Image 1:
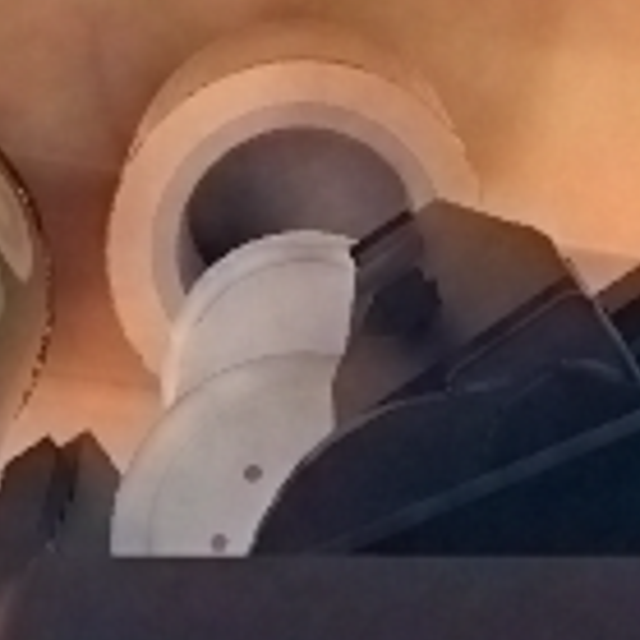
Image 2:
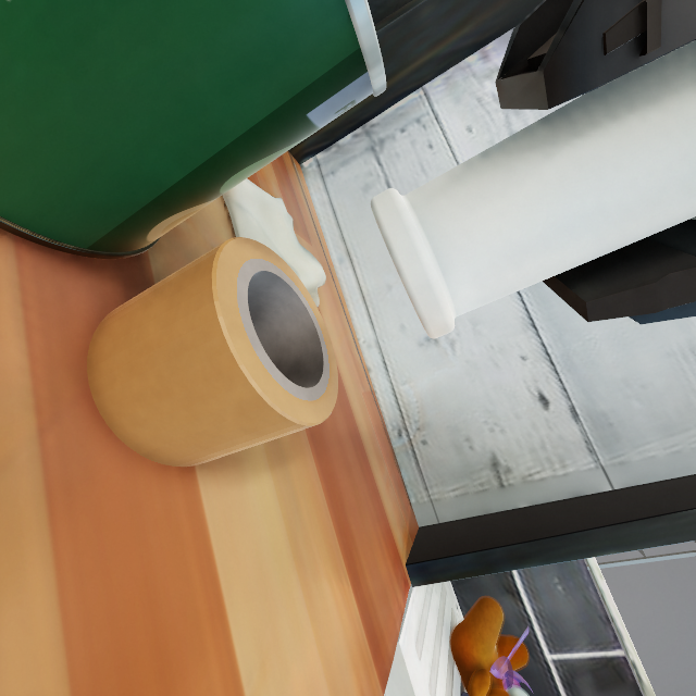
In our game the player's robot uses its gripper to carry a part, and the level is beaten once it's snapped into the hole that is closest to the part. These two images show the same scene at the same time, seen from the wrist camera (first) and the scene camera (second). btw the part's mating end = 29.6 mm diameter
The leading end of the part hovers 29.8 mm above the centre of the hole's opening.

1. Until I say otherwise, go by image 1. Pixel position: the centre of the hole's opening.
(299, 245)

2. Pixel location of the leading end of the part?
(301, 362)

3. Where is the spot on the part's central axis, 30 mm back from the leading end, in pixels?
(298, 452)

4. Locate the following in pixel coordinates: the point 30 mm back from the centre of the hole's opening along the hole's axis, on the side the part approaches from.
(302, 313)

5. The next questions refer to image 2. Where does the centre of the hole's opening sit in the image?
(291, 328)

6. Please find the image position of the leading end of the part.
(401, 272)

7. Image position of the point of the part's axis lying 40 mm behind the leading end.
(626, 162)

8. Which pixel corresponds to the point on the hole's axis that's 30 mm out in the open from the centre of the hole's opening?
(405, 275)

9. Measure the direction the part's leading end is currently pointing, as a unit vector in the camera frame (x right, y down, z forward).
[-0.88, 0.38, 0.28]

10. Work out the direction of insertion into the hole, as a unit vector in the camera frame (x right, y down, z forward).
[-0.88, 0.36, 0.31]

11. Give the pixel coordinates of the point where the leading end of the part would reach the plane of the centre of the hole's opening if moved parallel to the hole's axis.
(279, 329)

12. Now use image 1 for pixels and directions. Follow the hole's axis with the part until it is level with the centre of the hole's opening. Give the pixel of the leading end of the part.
(298, 288)

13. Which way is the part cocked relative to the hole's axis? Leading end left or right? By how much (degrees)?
Right, 1°

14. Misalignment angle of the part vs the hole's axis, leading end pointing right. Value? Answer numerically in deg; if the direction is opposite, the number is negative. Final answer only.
1

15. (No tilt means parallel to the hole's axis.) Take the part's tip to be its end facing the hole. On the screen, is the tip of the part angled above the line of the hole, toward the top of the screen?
No

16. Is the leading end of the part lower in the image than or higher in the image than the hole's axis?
Lower

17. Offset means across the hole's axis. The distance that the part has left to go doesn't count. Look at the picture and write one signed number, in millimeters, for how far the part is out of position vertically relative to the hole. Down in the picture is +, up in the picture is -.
+5.5 mm

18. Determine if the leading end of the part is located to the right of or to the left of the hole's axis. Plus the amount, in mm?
Left, 0.2 mm

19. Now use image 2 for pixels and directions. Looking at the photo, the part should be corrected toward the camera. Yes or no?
No

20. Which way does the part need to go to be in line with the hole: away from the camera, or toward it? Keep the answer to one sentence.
It needs to go away from the camera.
